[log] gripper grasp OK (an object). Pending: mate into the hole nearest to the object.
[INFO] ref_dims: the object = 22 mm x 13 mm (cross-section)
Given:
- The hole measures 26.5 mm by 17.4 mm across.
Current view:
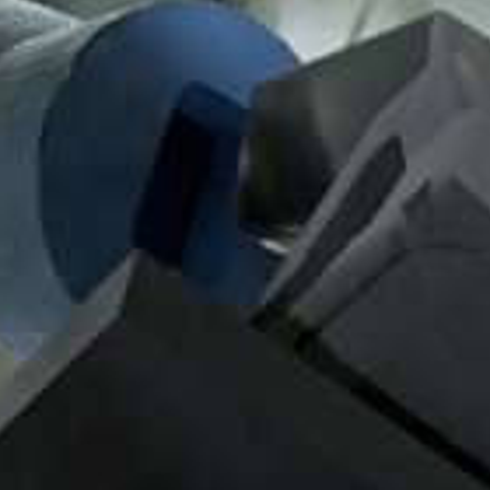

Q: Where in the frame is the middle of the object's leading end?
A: [271, 170]
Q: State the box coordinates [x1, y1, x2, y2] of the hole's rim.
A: [124, 72, 276, 296]
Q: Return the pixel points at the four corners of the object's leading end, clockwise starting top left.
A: [246, 79], [315, 115], [296, 263], [223, 230]
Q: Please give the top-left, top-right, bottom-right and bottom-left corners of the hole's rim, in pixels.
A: [186, 72], [276, 126], [221, 296], [124, 244]
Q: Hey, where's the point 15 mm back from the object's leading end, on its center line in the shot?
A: [347, 143]
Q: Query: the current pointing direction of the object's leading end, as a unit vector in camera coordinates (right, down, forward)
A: [-0.67, 0.35, 0.65]
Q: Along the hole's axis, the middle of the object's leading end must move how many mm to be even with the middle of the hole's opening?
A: 15.9 mm
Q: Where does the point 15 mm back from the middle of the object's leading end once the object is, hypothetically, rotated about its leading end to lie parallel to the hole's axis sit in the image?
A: [340, 159]
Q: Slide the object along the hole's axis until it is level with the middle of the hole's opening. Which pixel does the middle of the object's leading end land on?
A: [204, 180]
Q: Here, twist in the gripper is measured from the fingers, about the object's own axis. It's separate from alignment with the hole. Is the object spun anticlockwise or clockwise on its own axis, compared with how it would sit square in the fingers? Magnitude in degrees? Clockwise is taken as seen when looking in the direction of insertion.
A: anticlockwise, 16°
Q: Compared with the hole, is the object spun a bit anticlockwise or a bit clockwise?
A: anticlockwise
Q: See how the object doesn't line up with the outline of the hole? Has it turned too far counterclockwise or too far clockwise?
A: counterclockwise
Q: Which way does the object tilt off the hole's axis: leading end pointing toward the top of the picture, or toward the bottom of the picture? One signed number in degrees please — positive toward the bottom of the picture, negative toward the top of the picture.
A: 7
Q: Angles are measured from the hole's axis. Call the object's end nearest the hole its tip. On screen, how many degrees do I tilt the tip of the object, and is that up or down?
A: 7°, up
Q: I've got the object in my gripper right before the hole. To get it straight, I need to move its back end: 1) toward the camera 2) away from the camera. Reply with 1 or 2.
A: 1
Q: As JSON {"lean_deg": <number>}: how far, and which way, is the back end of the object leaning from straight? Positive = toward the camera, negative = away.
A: {"lean_deg": -7}
